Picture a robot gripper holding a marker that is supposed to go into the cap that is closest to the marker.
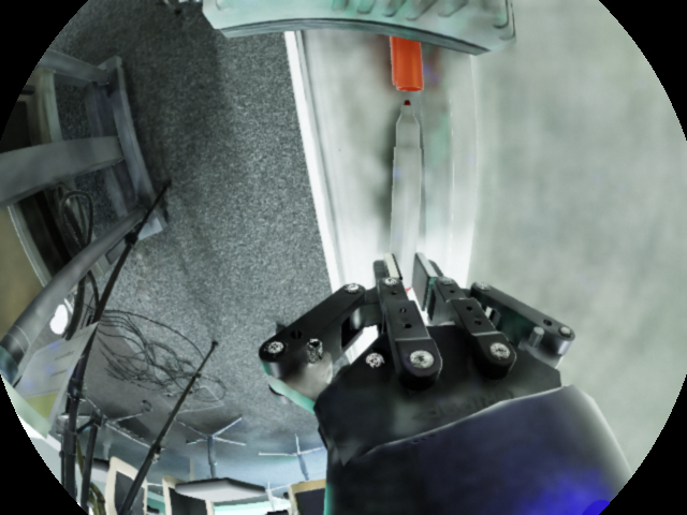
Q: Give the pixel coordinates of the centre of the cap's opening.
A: (410, 88)
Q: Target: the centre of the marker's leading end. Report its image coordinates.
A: (407, 100)
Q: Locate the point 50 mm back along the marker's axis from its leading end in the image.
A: (406, 180)
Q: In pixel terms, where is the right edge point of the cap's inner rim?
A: (422, 89)
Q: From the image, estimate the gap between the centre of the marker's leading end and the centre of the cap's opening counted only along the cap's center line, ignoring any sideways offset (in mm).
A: 6.8 mm
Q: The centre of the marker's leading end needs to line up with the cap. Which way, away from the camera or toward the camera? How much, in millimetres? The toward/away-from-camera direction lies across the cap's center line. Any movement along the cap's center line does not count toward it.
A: Unclear from this view: probably between 9.0 mm toward and 6.0 mm away. I'd look again from closer, or from another side.
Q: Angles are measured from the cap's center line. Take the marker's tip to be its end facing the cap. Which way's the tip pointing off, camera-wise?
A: Away from the camera.
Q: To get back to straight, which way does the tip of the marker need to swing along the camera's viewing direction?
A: Toward the camera
